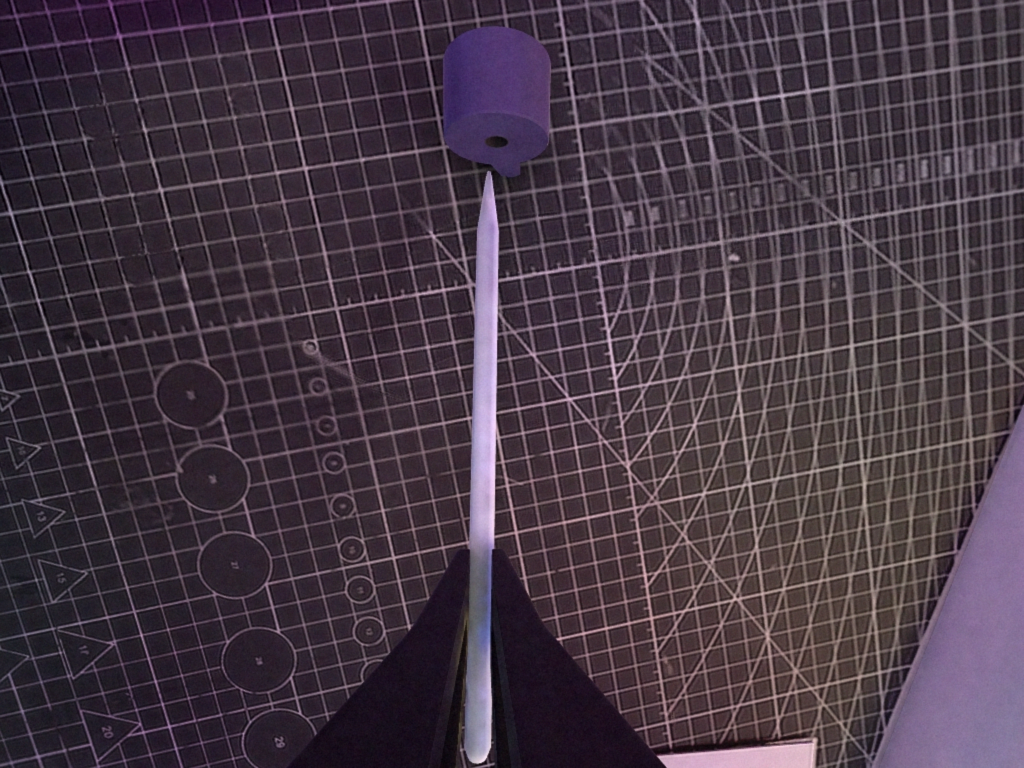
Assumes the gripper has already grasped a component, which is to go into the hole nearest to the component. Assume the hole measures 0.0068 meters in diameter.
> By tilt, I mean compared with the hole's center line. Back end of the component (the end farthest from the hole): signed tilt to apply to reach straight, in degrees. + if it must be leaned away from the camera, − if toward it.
14°
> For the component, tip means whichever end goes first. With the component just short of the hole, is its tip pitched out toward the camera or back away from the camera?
Back away from the camera
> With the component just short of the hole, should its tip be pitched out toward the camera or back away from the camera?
Out toward the camera
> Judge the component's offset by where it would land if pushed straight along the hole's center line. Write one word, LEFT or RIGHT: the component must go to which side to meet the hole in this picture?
RIGHT
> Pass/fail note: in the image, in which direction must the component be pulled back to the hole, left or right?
Right
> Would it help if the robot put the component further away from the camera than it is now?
Yes
